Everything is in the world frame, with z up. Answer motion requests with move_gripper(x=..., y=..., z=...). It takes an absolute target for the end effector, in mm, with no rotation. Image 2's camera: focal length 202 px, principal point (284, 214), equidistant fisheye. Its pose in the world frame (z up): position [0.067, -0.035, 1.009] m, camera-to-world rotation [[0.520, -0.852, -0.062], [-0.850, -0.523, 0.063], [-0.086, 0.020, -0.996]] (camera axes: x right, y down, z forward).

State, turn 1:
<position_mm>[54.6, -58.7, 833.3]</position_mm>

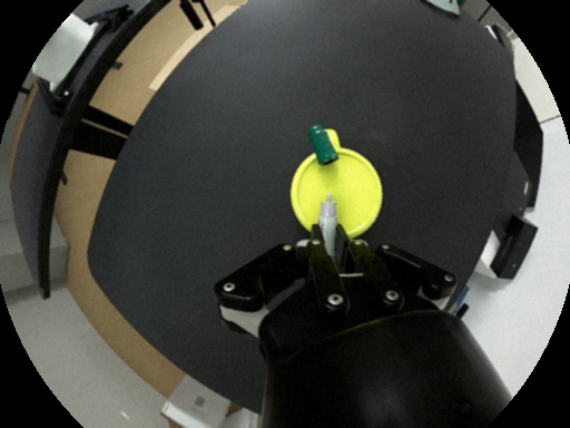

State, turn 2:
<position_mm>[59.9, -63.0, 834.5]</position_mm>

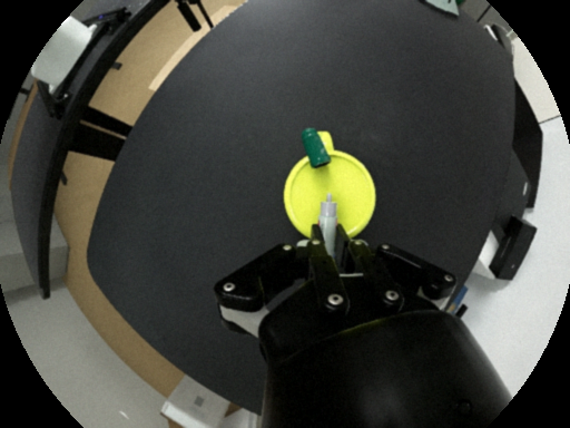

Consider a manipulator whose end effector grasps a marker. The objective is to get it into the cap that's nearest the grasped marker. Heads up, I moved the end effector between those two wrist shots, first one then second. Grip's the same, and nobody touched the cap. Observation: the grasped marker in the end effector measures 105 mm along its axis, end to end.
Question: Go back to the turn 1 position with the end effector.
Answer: move_gripper(x=54.6, y=-58.7, z=833.3)
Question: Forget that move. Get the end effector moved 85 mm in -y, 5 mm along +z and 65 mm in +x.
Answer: move_gripper(x=124.9, y=-148.0, z=839.5)
